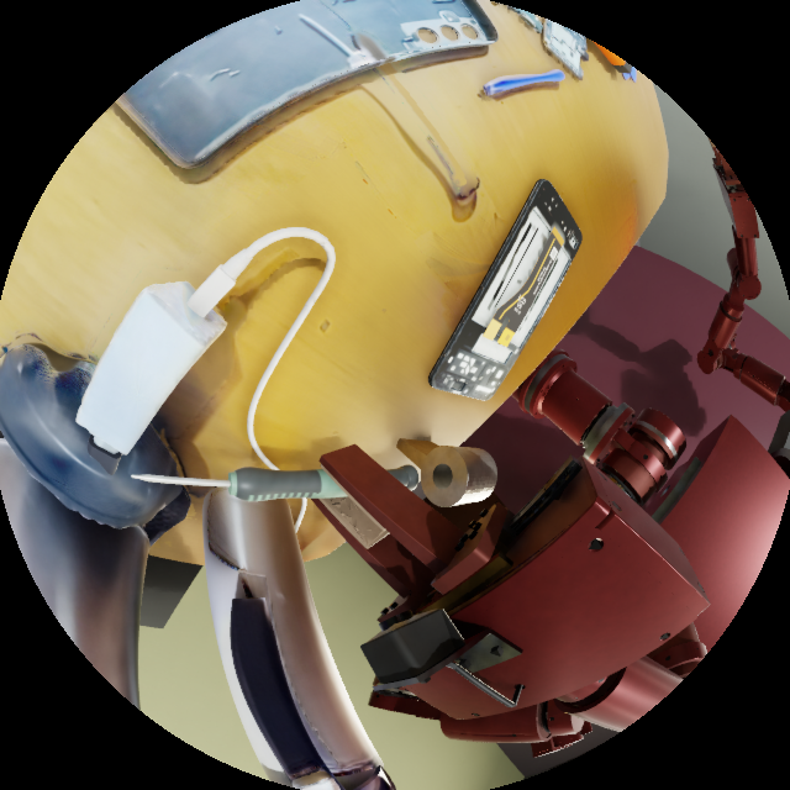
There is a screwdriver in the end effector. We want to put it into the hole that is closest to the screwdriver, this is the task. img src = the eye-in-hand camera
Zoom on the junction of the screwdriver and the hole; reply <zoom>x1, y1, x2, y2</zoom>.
<zoom>350, 410, 480, 540</zoom>
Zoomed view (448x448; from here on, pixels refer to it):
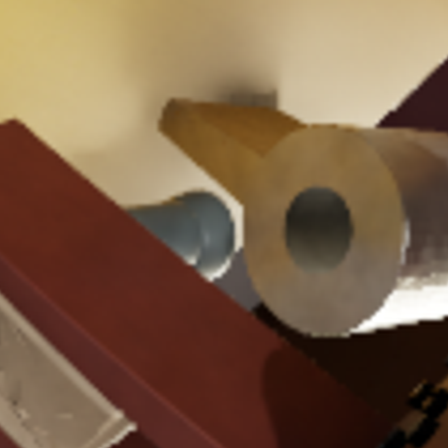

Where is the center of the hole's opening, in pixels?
[317, 230]

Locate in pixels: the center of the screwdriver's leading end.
[210, 233]

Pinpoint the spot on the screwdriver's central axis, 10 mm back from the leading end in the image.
[167, 237]

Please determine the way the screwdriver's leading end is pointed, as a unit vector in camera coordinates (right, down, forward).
[0.72, 0.14, 0.68]

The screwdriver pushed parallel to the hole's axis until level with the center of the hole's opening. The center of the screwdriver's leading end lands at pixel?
[316, 230]

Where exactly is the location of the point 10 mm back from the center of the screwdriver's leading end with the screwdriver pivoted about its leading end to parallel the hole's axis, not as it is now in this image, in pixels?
[164, 234]

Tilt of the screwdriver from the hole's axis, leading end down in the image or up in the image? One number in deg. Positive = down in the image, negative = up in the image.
-3

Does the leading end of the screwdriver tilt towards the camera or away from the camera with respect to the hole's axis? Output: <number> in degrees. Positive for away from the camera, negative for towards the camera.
3

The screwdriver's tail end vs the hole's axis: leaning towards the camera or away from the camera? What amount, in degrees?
towards, 3°
